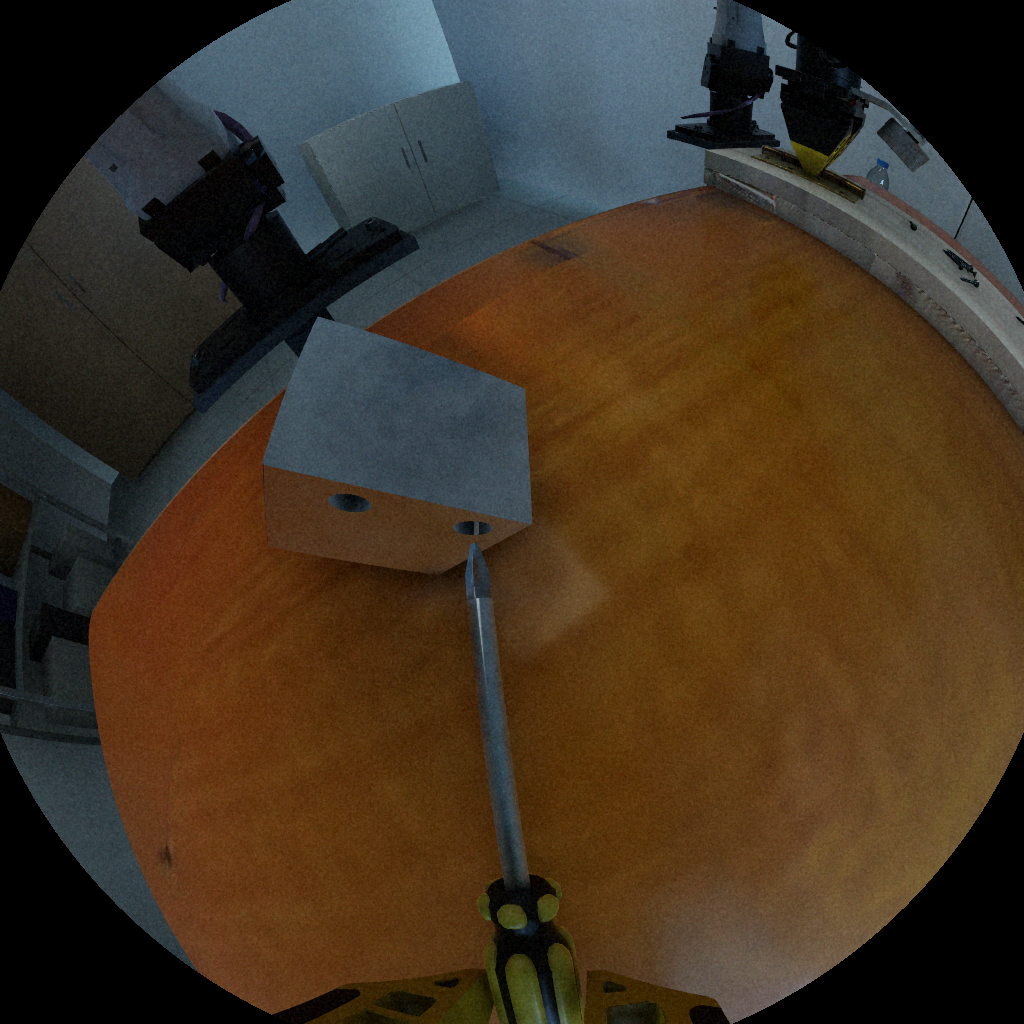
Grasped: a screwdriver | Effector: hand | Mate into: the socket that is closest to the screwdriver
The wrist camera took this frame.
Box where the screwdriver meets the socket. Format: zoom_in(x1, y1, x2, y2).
zoom_in(340, 440, 580, 680)
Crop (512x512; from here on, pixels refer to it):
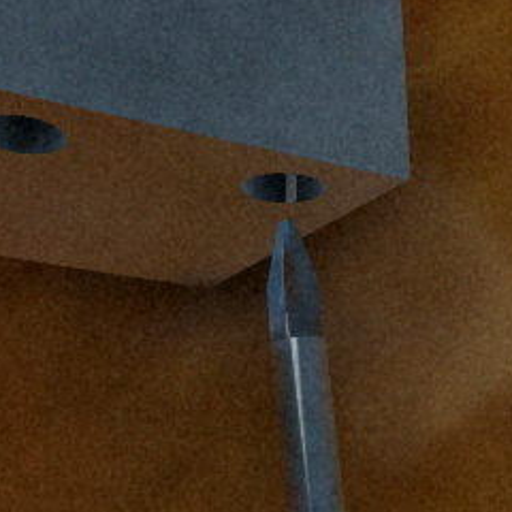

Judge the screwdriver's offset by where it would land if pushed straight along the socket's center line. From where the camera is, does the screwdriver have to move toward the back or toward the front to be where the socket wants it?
back

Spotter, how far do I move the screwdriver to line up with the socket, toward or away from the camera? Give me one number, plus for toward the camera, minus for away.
-5.3 mm

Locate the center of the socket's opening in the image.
[283, 188]

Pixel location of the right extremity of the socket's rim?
[325, 189]

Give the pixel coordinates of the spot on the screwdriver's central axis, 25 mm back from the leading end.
[310, 459]

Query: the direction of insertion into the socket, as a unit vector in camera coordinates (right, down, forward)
[-0.03, -0.92, 0.39]

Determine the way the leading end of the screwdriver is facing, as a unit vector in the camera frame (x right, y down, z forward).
[-0.12, -0.92, 0.38]

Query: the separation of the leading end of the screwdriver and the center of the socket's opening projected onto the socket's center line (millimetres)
5.7 mm

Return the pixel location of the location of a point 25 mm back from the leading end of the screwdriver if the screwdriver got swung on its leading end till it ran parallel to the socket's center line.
[286, 460]

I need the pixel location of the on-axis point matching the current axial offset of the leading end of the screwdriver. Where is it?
[282, 236]

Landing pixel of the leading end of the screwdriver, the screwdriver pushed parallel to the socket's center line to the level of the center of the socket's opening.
[286, 171]
